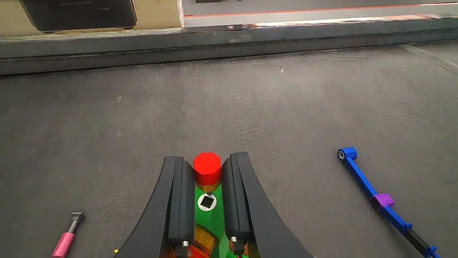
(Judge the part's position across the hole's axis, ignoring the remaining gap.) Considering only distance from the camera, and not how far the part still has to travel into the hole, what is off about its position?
It is too far from the camera

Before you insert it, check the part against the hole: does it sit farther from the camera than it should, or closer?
Farther

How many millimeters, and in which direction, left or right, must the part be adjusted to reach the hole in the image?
2.4 mm, left

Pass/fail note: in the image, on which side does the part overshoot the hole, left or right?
Right

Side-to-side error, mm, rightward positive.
2.4 mm
